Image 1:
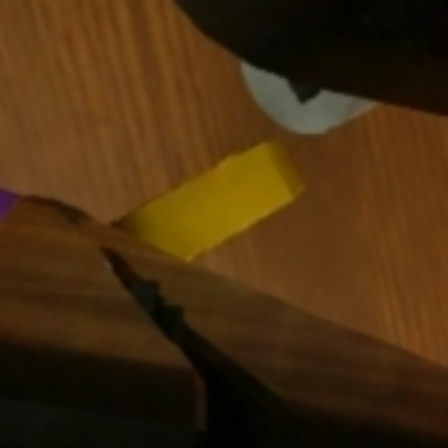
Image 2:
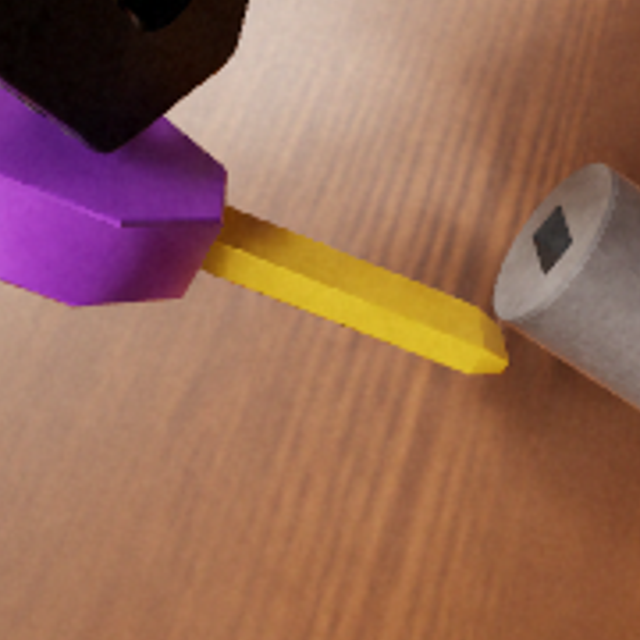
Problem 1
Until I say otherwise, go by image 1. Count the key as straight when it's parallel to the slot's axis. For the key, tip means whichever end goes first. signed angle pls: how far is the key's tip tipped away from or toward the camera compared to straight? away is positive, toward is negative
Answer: -11°
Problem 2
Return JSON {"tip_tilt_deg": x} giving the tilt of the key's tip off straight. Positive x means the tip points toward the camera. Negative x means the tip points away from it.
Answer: {"tip_tilt_deg": 11}
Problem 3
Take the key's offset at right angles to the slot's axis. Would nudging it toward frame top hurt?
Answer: No
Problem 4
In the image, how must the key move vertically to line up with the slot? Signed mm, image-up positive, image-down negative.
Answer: +10.2 mm
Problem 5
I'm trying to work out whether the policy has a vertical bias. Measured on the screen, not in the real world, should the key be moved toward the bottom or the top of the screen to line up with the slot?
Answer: Top
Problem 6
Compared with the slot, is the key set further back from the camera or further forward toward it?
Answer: Further back
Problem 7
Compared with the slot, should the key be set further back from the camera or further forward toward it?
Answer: Further forward
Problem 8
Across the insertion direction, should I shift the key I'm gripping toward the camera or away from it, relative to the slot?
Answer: I should shift it toward the camera.
